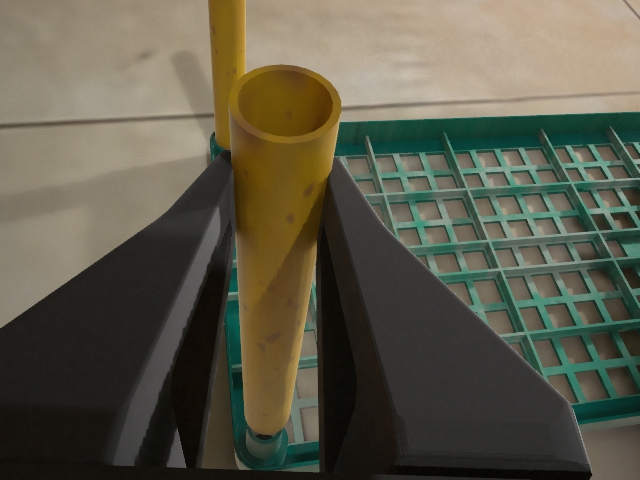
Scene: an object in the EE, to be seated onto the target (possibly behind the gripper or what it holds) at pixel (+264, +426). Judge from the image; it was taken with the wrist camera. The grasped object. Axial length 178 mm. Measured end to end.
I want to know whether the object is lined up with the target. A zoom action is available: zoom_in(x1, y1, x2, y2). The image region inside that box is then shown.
zoom_in(220, 340, 330, 450)
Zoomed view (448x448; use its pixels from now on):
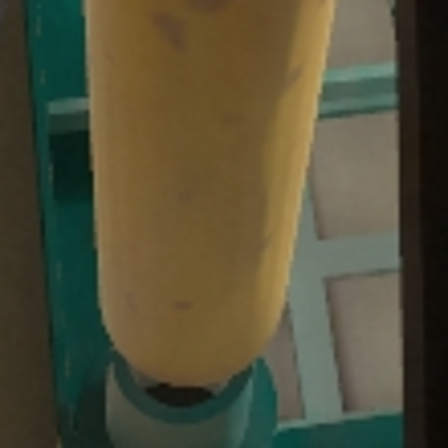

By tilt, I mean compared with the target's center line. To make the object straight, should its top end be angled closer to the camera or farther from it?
It should be angled farther from the camera.

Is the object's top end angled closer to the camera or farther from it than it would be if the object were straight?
It's angled closer to the camera.

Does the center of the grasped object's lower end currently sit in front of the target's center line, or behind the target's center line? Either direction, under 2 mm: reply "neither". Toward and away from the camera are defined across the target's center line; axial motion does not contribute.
behind

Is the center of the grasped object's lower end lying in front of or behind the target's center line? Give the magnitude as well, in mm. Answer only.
behind, 5 mm

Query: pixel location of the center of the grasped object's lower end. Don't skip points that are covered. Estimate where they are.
[192, 292]

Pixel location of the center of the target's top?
[183, 350]

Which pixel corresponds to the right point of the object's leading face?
[284, 299]

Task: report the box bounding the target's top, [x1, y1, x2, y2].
[110, 280, 256, 424]

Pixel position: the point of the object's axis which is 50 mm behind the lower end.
[202, 122]

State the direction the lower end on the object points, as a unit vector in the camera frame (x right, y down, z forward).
[-0.10, 0.55, 0.83]

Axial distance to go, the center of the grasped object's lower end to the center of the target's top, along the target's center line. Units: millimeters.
5 mm

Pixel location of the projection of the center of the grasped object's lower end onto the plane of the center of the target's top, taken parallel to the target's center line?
[191, 307]

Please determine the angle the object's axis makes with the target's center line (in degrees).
2°
